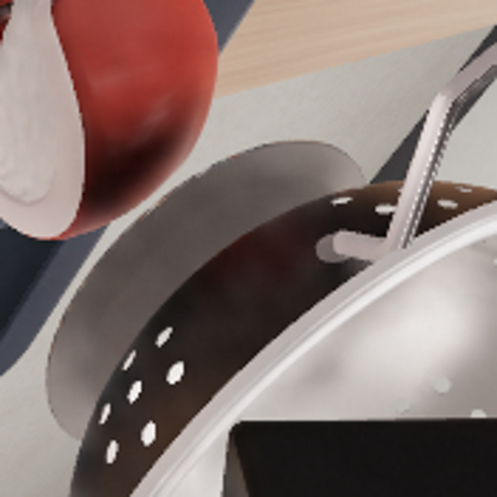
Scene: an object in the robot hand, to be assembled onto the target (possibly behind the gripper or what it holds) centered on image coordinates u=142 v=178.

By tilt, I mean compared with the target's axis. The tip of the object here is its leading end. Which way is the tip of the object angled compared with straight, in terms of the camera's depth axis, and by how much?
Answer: Away from the camera, 16°

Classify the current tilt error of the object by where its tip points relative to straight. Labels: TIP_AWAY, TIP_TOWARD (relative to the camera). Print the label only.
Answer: TIP_AWAY

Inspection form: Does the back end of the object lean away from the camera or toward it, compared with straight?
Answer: The back end leans 16° toward the camera.

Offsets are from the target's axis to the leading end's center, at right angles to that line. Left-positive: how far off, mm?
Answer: 3.1 mm

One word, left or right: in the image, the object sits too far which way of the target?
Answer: left

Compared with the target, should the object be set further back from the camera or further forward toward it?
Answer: Further forward

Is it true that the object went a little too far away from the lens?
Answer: Yes

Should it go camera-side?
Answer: Yes.
